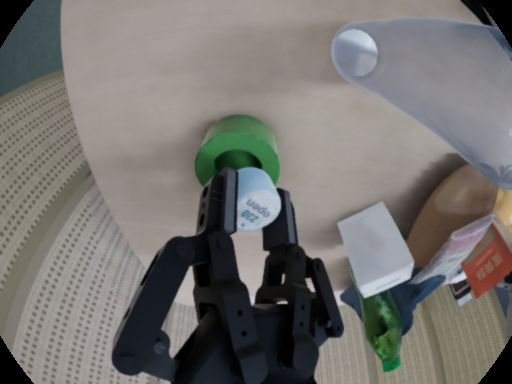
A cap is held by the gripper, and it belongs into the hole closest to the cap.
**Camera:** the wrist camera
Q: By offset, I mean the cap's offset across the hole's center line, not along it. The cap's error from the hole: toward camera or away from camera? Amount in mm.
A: Toward camera, 2 mm.
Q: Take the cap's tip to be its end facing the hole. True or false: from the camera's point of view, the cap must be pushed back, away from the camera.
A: True
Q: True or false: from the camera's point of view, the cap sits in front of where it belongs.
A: True
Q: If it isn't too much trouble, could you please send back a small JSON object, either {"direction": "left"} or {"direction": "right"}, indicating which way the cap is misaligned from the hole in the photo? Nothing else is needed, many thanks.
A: {"direction": "right"}
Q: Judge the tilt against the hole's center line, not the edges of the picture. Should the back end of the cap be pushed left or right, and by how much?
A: Left, 15°
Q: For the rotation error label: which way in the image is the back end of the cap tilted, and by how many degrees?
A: Right, 15°
